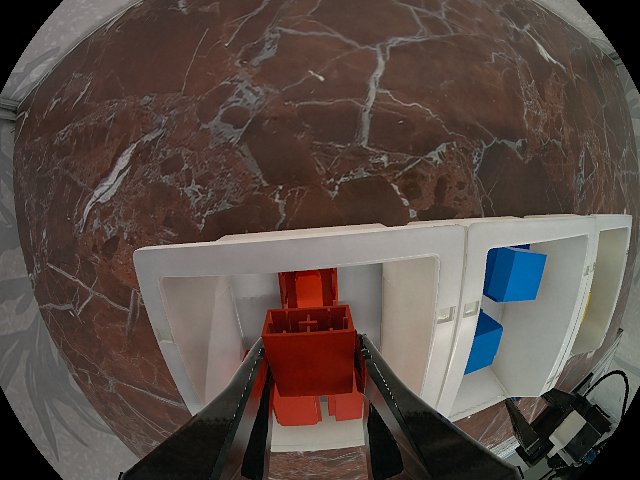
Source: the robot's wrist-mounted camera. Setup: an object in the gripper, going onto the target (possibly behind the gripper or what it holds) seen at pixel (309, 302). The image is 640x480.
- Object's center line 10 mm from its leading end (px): (312, 359)
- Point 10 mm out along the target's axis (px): (310, 311)
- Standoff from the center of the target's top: 34.9 mm
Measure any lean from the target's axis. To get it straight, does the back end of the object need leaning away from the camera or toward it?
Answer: Toward the camera
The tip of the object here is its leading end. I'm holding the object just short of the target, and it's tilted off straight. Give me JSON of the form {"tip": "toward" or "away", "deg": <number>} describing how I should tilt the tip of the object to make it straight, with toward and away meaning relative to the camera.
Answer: {"tip": "away", "deg": 10}
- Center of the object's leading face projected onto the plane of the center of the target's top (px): (310, 307)
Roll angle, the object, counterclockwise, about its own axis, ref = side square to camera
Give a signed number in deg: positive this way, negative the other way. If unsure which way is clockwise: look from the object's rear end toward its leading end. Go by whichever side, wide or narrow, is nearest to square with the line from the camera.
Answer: 4
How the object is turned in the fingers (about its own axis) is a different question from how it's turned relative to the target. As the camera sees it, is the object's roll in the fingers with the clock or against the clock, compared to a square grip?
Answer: against the clock
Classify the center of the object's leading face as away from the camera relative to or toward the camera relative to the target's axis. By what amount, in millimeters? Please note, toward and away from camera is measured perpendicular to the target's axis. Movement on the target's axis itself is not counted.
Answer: 2.7 mm away
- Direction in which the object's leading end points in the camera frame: [-0.04, -0.35, 0.94]
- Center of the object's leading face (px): (311, 342)
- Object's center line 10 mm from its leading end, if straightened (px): (312, 356)
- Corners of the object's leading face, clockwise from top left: (267, 309), (348, 303), (348, 366), (282, 370)
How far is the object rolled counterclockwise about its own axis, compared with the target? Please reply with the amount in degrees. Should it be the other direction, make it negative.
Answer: 1
